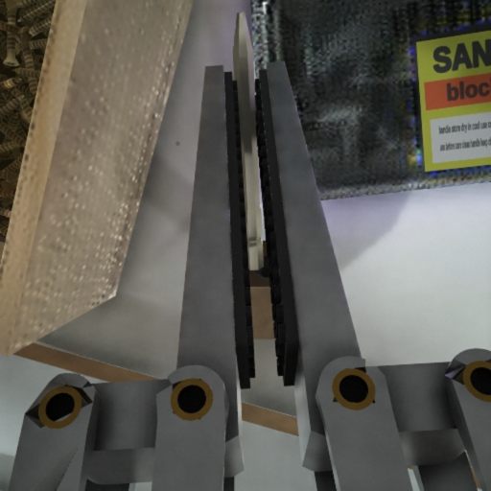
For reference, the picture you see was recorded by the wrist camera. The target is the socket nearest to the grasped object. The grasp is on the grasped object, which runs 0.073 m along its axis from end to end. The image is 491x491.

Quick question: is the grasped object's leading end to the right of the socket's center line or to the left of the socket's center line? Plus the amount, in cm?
left, 0.49 cm
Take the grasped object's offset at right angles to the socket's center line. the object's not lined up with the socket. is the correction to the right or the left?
to the right
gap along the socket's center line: 0.08 cm
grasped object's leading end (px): (254, 265)
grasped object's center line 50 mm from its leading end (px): (245, 106)
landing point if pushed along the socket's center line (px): (254, 266)
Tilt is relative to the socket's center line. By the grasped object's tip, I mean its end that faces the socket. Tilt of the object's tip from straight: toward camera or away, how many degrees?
Toward, 13.6°
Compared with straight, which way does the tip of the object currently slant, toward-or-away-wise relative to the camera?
Toward the camera
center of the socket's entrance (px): (269, 266)
